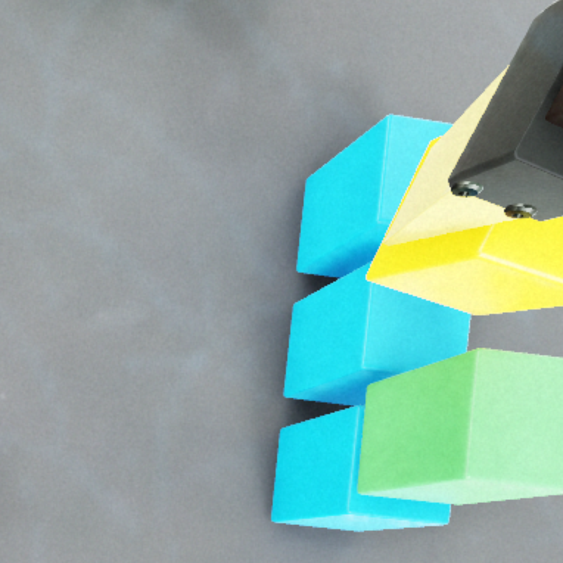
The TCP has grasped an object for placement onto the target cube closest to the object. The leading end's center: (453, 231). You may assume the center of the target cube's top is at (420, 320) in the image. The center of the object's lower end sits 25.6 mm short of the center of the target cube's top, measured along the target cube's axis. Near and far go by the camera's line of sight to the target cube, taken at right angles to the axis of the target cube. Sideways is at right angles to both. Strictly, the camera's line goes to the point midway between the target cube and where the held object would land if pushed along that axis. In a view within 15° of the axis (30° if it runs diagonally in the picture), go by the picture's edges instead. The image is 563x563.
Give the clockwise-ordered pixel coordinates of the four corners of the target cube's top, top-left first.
(373, 257), (478, 272), (466, 382), (361, 368)

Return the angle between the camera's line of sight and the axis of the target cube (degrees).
47.2 degrees

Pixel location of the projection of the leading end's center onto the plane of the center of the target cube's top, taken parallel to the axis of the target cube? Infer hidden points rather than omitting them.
(358, 281)

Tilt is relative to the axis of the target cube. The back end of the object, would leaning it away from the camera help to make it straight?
Yes

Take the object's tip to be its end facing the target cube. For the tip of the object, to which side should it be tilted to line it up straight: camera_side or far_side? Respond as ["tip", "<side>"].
["tip", "camera_side"]

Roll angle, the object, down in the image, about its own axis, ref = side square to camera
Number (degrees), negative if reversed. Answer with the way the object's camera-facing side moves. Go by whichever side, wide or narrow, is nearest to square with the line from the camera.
-29.8

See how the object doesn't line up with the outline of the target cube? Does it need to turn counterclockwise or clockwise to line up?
counterclockwise

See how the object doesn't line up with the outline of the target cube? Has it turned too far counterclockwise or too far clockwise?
clockwise

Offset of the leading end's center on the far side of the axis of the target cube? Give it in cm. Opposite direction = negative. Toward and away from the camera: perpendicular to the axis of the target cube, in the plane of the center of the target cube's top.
-1.2

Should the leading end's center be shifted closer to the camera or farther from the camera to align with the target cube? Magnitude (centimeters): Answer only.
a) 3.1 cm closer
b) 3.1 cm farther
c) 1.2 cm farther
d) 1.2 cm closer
c

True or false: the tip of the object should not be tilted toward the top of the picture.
True

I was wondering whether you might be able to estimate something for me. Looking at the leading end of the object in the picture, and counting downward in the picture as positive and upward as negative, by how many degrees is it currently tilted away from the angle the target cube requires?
-12.6°

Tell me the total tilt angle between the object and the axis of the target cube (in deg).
16.7 degrees
